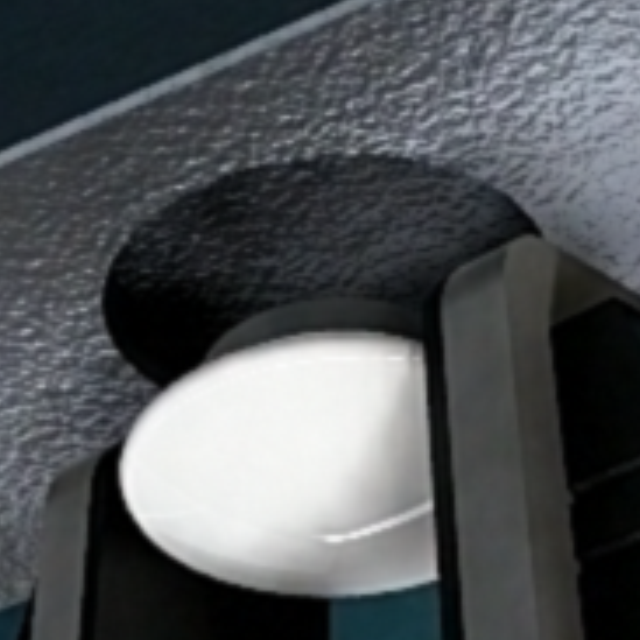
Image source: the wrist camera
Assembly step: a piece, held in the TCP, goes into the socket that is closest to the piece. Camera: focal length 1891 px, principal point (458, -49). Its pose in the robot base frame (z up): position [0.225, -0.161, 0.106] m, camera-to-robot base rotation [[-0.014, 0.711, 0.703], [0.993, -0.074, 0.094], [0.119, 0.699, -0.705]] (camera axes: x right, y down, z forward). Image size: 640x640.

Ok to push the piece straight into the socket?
Not yet. Swing the piece's rear end 3° right and 3° to the far side, pivoting on its leading end. Move the piece 2.6 mm to the far side. Then push it straight in.
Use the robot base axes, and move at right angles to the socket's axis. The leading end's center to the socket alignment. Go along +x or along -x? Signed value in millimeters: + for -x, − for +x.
-2.6
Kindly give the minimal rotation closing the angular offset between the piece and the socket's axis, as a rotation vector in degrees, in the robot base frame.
[-3, 3, 0]
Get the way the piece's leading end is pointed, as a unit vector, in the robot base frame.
[0.06, 0.06, -1.00]
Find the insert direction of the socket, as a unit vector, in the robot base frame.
[0.00, 0.00, -1.00]
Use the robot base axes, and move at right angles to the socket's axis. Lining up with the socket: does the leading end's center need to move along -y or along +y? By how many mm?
0.0 mm
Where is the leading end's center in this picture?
(337, 385)
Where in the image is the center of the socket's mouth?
(329, 297)
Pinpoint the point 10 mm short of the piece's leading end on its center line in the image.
(339, 512)
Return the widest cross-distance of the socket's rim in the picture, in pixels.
451
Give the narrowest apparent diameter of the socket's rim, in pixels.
261
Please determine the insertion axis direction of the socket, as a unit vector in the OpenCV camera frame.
[-0.12, -0.70, 0.71]
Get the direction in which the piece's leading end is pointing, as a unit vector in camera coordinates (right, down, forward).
[-0.06, -0.66, 0.75]
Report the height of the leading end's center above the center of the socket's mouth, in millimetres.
9.1
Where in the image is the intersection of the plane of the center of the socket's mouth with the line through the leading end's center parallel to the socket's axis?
(328, 276)
